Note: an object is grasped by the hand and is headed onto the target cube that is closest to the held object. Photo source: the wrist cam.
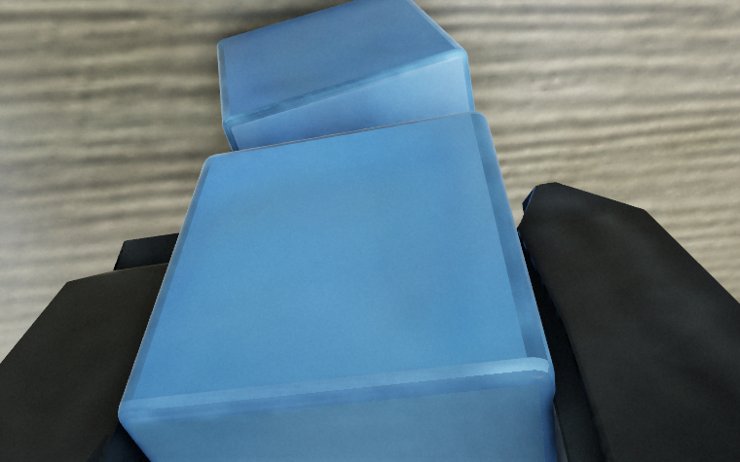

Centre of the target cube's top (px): (372, 189)
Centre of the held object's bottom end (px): (367, 230)
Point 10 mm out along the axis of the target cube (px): (393, 236)
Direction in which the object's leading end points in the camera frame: [0.03, -0.59, 0.80]
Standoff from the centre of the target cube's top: 9.0 mm
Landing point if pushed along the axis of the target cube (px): (350, 188)
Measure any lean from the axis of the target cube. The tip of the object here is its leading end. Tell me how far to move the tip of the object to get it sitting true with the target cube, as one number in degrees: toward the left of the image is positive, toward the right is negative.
15°
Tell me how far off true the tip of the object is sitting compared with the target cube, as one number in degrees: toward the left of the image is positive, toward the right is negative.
-15°
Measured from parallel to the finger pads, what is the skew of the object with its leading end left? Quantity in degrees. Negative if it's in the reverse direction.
0
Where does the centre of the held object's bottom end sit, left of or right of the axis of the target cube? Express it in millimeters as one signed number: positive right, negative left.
-2.6
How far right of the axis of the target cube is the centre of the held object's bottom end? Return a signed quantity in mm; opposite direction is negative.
-2.6
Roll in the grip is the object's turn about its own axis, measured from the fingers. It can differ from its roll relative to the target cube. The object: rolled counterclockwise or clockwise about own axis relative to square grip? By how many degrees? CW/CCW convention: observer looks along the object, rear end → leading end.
0°
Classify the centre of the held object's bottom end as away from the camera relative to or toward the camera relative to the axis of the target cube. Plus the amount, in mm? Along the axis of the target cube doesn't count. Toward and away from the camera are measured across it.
Toward, 1.4 mm
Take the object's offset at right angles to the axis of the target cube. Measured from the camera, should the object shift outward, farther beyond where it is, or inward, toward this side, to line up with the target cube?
Outward
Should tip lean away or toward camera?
away
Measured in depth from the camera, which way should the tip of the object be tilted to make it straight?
Away from the camera
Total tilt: 15°
